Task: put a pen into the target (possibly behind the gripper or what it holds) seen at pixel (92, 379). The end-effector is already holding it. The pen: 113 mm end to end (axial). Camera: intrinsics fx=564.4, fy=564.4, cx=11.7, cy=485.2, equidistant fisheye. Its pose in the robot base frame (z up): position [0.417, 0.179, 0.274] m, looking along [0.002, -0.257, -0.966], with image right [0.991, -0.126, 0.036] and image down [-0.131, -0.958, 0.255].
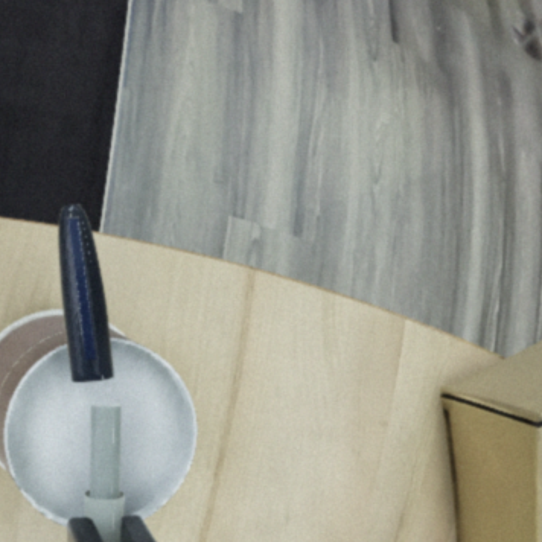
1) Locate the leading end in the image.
(106, 404)
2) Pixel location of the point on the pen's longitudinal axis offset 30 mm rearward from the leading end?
(104, 504)
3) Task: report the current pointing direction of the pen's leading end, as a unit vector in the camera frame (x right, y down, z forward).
[-0.02, -0.96, -0.27]
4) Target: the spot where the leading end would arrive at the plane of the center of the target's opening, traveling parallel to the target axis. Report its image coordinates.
(103, 378)
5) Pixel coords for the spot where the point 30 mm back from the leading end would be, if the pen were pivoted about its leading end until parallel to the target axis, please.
(114, 504)
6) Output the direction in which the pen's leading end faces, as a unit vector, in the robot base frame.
[0.10, 0.99, 0.01]
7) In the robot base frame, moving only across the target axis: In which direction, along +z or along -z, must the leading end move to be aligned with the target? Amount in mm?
Hard to tell from this view: somewhere between 6 mm -z and 4 mm +z. I'd look again from closer, or from another side.
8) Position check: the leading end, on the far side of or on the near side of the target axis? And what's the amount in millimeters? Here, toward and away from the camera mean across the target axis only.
Unclear from this view: somewhere between 5 mm to the near side and 17 mm to the far side. I'd look again from closer, or from another side.
